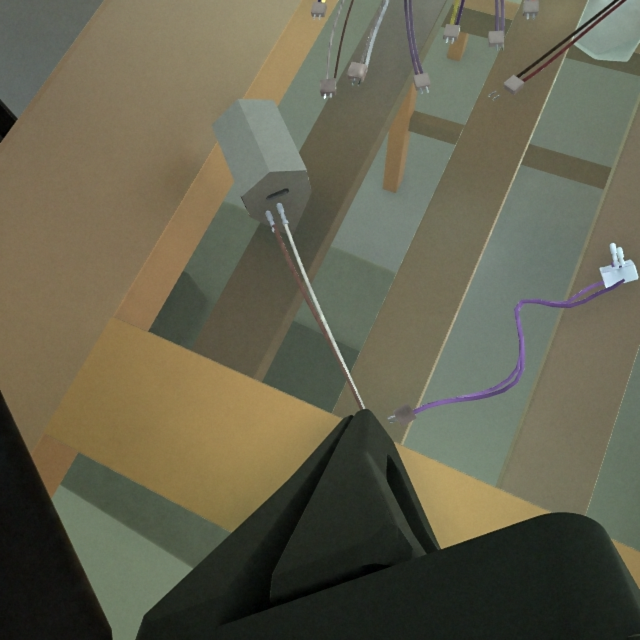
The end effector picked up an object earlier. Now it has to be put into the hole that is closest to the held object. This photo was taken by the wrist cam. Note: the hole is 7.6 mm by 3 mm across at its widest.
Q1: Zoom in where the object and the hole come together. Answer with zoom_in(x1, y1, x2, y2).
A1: zoom_in(210, 160, 360, 310)
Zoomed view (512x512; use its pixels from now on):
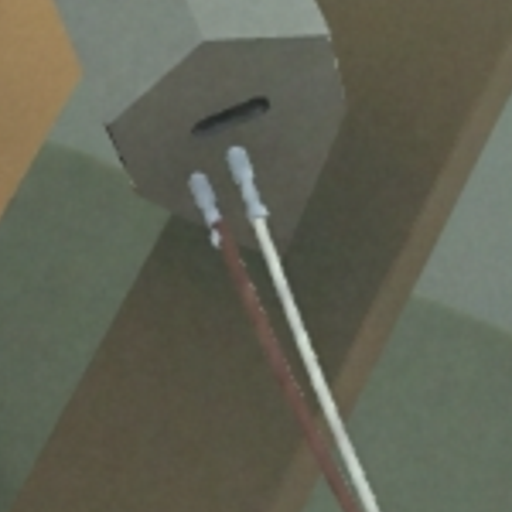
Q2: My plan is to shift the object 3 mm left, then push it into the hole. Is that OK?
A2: No. That move goes the wrong way. Tilt the object's back end 4.4° towards the camera, pivoting on its leading end. Twist it 30.9° clockwise, as seen from its back end. Move the object 3 mm right. Then slide it straight in.
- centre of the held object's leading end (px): (214, 161)
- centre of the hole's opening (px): (231, 118)
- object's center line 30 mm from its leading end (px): (336, 449)
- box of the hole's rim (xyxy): [190, 96, 270, 138]
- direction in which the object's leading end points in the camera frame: [-0.37, -0.88, 0.29]
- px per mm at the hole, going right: 11.0
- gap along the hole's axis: 4 mm
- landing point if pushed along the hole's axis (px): (200, 130)
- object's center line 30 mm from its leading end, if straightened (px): (334, 439)
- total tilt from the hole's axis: 4.5°
